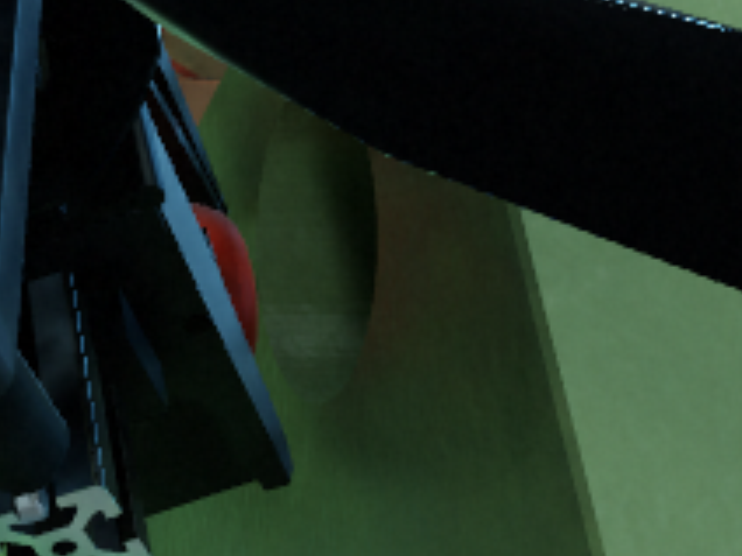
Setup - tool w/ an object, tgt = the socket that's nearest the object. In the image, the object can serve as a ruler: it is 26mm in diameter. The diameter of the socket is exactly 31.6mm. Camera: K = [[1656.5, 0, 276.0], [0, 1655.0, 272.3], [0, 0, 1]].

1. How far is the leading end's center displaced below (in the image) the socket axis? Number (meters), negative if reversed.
0.0049
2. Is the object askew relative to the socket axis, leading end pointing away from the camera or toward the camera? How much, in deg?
Toward, 12°
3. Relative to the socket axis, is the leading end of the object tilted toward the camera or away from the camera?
Toward
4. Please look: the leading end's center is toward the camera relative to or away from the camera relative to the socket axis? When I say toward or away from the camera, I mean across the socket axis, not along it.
Away
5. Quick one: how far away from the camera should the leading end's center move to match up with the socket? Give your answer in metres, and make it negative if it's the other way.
-0.0083
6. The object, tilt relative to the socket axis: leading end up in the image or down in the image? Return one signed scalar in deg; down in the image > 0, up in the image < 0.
-8
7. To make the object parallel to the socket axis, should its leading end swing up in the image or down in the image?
Down
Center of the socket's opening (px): (311, 240)
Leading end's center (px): (252, 289)
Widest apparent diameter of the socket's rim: 326 px
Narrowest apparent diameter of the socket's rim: 121 px
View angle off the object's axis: 82°
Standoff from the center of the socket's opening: 0.0031 m
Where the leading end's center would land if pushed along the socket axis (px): (281, 289)
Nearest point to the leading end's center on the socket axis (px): (281, 240)
